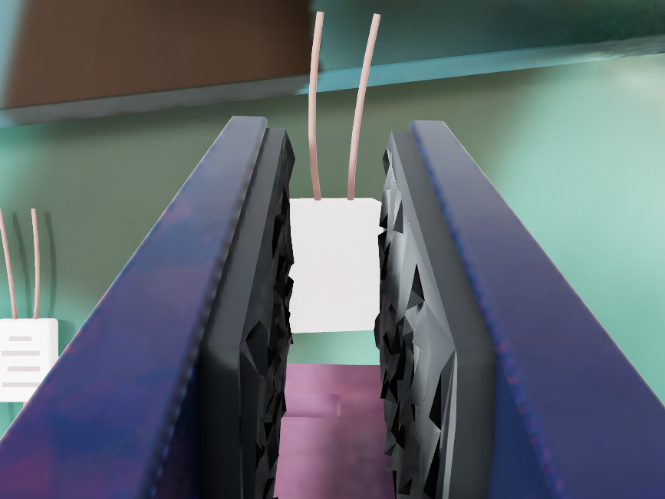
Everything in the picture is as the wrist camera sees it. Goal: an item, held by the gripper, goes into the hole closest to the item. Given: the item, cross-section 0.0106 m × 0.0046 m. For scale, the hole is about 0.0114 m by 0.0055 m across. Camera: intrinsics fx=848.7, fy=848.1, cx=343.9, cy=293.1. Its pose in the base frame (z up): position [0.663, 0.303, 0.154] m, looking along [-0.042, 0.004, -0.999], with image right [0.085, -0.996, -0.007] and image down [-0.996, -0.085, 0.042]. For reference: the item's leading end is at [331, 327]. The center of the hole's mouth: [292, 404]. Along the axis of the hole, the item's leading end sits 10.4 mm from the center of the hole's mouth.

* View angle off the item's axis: 74.8 degrees
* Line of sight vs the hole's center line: 58.9 degrees
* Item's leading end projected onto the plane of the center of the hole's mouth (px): [331, 406]
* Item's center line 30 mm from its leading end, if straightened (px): [332, 57]
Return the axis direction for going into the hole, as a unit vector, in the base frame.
[-0.93, -0.07, -0.36]
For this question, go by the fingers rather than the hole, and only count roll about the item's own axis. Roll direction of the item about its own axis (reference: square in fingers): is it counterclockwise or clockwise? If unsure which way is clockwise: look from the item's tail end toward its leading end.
Counterclockwise
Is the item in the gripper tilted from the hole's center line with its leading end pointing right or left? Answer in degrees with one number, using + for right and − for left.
-1.0
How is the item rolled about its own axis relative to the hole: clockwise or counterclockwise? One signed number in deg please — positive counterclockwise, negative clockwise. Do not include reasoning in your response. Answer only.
11.9
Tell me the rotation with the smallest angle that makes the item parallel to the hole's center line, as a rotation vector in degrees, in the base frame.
[1, -11, 0]
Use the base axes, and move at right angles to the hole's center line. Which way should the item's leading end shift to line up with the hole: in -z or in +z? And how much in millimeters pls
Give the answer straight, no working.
-z, 0.1 mm
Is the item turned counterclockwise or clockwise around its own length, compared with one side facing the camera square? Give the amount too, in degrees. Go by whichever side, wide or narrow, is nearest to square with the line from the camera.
Counterclockwise, 11.0 degrees
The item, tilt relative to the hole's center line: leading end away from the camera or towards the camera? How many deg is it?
Towards, 10.7 degrees
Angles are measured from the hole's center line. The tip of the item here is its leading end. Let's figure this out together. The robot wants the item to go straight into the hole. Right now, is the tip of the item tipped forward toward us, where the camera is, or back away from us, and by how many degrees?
Forward toward us, 10.7 degrees.
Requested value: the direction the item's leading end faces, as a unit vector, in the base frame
[-0.98, -0.06, -0.18]
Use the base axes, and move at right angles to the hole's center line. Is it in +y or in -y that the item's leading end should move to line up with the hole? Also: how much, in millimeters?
+y, 4.6 mm
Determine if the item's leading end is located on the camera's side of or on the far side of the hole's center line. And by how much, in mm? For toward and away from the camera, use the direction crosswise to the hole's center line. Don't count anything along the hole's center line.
Camera's side, 0.4 mm
